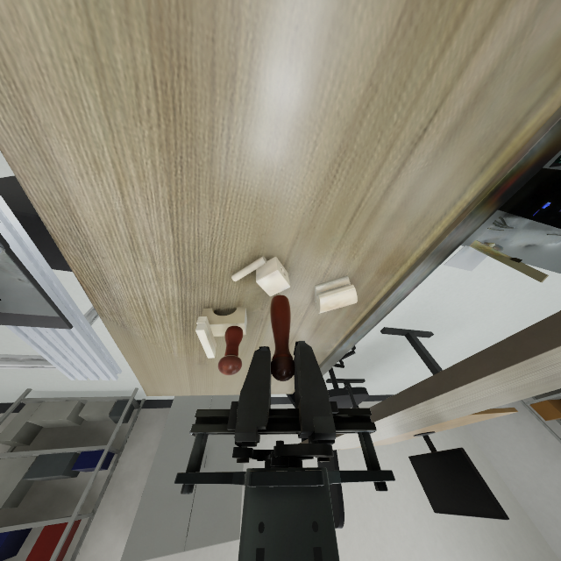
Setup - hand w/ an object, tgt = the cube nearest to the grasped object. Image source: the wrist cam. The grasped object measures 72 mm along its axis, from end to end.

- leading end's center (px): (279, 300)
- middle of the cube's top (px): (273, 284)
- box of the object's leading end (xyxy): [271, 294, 288, 306]
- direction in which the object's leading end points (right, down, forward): [-0.03, -0.66, 0.75]
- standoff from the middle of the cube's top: 28.6 mm
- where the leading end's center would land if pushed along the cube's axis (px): (277, 281)
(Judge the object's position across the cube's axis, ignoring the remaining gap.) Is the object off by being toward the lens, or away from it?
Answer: Toward the lens, 3.7 mm.
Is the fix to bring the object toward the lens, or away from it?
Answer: Away from the lens, 3.7 mm.
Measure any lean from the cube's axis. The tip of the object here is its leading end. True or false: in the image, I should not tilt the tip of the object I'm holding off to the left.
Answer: False
